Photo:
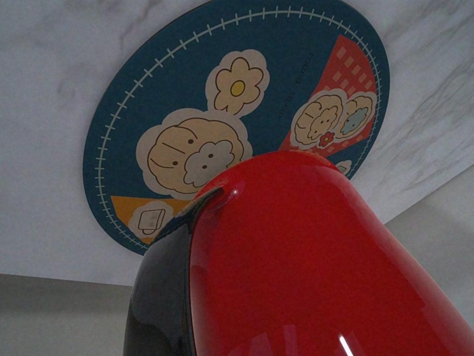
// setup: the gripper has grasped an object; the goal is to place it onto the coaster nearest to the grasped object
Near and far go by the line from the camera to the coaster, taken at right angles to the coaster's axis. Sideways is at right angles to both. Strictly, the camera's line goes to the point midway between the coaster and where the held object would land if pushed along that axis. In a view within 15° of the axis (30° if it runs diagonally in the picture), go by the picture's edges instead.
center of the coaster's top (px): (258, 175)
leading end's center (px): (260, 207)
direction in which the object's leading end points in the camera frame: [-0.30, -0.72, 0.63]
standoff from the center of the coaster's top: 25.6 mm
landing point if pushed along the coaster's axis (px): (241, 175)

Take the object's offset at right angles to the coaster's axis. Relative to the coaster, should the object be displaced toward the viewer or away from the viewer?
Away from the viewer

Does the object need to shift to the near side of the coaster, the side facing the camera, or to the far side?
far
